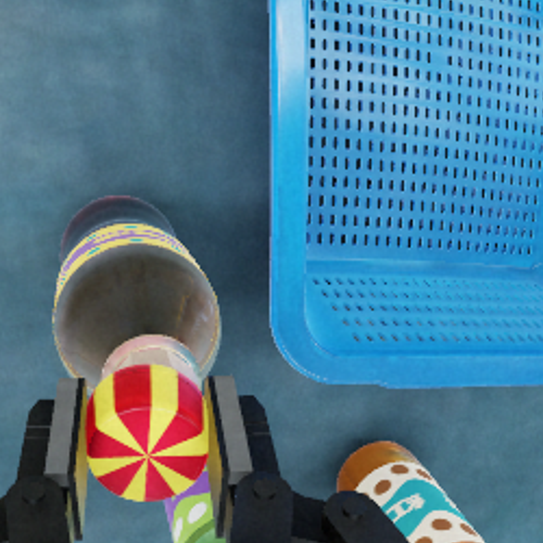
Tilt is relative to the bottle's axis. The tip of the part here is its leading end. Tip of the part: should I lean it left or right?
Left.

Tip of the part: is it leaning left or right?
Right.

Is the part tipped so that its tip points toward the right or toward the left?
Its tip points toward the right.

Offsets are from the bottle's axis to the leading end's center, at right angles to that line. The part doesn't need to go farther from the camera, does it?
Yes, it does.

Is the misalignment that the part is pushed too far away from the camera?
No

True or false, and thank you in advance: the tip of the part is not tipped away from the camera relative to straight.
True

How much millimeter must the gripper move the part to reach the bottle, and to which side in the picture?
3 mm to the right

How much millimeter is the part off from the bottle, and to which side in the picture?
3 mm to the left
